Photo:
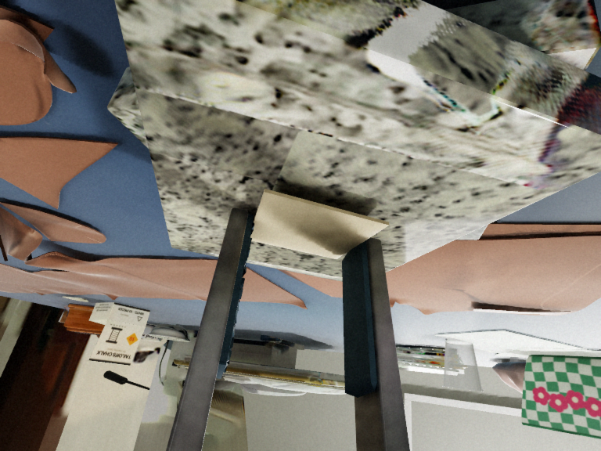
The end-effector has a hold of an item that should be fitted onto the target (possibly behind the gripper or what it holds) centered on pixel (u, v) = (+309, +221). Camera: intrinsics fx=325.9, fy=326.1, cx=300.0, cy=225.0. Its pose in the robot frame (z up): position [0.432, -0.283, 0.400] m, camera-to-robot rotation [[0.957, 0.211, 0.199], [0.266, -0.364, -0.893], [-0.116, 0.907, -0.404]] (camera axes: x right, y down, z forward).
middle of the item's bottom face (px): (309, 226)
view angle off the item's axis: 69 degrees

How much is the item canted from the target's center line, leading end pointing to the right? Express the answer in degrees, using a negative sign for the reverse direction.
1

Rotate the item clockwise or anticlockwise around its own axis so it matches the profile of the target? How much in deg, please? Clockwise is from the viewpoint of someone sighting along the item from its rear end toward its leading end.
2 degrees clockwise

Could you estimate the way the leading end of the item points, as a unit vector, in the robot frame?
[0.00, 0.06, -1.00]
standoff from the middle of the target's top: 2.3 mm

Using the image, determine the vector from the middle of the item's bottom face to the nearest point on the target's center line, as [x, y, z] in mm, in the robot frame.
[0.2, -1.1, 0.0]
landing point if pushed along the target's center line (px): (310, 220)

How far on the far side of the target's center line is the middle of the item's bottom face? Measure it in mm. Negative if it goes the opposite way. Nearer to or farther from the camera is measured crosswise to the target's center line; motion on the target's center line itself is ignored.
-1.1
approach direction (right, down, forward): [0.12, -0.91, 0.40]

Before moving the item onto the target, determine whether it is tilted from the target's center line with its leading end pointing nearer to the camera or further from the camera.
nearer
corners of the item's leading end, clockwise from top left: (266, 185), (392, 214), (336, 252), (249, 234)
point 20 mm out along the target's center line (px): (304, 271)
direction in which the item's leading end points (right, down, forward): [0.13, -0.93, 0.35]
